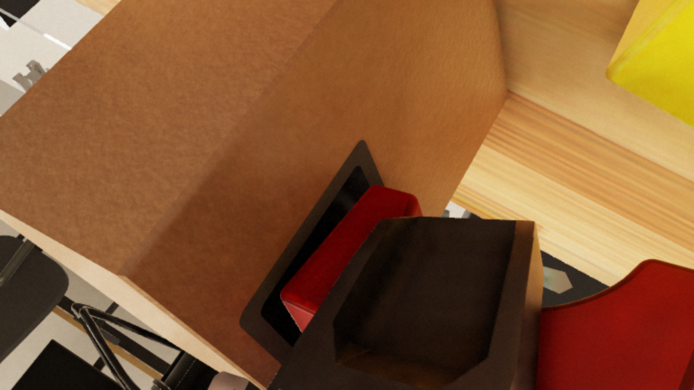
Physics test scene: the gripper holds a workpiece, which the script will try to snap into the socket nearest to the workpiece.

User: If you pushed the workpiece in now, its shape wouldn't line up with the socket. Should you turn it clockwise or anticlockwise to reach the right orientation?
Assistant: Turn it anticlockwise.

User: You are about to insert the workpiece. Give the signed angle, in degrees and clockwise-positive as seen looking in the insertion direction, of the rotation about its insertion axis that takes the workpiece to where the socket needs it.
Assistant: -9°

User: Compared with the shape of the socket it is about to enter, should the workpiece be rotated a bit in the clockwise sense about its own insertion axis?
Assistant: No

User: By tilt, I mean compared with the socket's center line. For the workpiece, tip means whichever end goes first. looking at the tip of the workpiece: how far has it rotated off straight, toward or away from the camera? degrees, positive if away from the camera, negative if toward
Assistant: +6°
